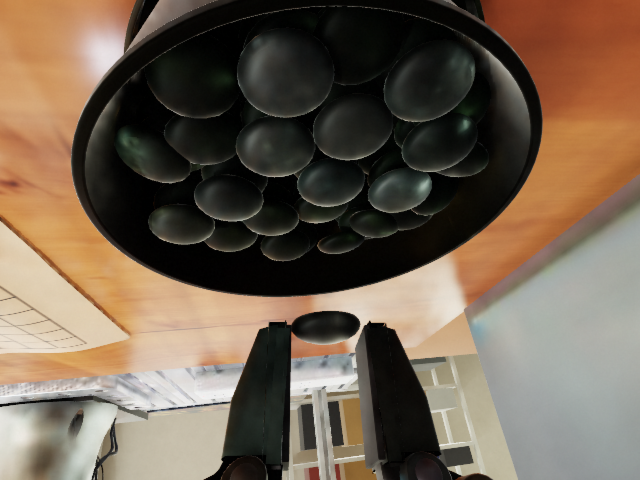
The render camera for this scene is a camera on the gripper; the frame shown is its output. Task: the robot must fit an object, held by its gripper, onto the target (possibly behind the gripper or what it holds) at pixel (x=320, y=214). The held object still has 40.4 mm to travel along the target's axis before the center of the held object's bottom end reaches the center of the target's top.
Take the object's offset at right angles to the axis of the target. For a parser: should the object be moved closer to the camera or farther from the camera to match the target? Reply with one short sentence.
It should be moved farther from the camera.

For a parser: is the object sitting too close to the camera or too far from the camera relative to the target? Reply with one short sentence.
It is too close to the camera.

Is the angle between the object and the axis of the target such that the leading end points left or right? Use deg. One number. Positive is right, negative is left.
4

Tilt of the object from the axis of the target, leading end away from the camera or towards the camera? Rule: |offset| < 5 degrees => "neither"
neither

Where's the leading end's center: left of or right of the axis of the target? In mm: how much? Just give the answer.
Left, 3.0 mm
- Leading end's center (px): (325, 320)
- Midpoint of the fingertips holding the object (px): (324, 324)
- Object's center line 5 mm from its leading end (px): (326, 336)
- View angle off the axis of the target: 56 degrees
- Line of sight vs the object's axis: 73 degrees
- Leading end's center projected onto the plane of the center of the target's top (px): (311, 212)
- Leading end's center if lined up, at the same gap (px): (335, 321)
